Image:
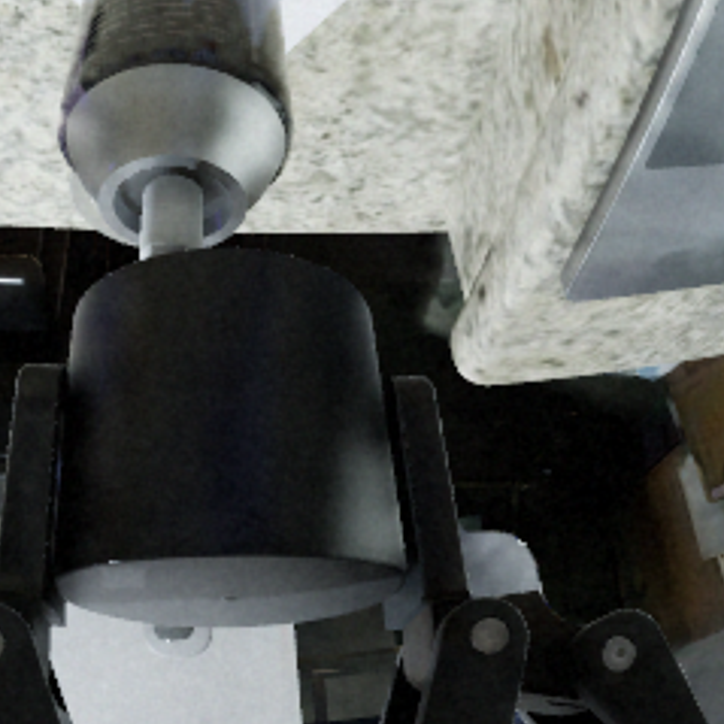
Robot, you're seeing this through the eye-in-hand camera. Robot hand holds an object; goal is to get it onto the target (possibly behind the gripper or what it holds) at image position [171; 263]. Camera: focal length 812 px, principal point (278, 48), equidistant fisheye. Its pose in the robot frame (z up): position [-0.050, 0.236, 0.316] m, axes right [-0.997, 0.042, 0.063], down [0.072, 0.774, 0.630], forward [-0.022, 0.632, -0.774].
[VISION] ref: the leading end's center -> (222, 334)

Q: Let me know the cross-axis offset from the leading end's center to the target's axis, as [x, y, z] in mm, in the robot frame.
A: [9.5, 1.2, 0.0]
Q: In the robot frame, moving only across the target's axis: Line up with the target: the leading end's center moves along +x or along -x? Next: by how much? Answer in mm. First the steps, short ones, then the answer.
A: Move right ≈ -9.3 mm, along [-0.99, 0.12, 0.00]
Move farther from the camera ≈ 2.3 mm, along [0.12, 0.99, 0.00]
x: -9.3 × -0.99 + 2.3 × 0.12 = 9.5 mm
=> 9.5 mm +x
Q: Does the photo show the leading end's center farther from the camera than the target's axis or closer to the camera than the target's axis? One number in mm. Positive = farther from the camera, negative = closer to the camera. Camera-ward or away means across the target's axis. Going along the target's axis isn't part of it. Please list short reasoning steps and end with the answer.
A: Leading end at (222, 334), target at (171, 263)
Gap along the axis ≈ 17.0 mm
Pushed straight on, it lands at (220, 256)
Its miss has a component of 7.3 px closer to the camera
Scale that way ≈ 3.13 px/mm
Offset = 7.3 / 3.13 = 2.3 mm
=> -2.3
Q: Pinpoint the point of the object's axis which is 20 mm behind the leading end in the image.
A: (225, 439)
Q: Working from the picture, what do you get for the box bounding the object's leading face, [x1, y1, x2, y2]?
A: [74, 246, 370, 399]
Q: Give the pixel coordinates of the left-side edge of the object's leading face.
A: (74, 330)
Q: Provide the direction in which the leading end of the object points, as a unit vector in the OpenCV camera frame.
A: [-0.06, -0.63, 0.78]
